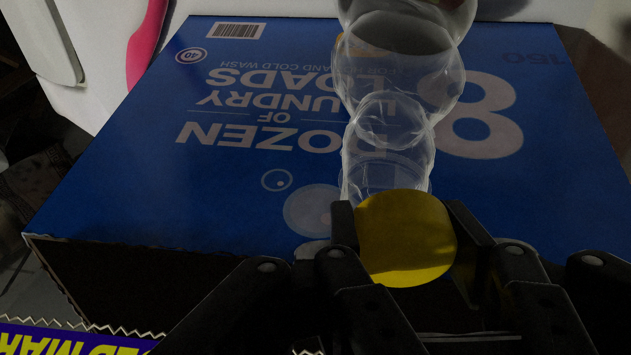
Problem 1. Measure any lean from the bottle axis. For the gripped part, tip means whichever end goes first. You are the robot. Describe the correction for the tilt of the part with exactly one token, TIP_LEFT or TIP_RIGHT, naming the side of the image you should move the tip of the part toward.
TIP_RIGHT

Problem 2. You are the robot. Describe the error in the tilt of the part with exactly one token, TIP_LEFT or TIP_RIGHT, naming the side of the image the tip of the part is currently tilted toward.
TIP_LEFT

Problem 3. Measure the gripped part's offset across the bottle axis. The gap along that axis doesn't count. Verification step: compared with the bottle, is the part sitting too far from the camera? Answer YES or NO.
NO

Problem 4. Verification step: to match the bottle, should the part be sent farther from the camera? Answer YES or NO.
YES

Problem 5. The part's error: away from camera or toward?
Toward the camera.

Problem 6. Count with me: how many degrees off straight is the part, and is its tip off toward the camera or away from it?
3 degrees, away from the camera.

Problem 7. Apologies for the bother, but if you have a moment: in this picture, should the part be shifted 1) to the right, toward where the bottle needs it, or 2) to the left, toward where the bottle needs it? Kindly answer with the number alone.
2

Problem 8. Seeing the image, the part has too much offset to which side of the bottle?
The right
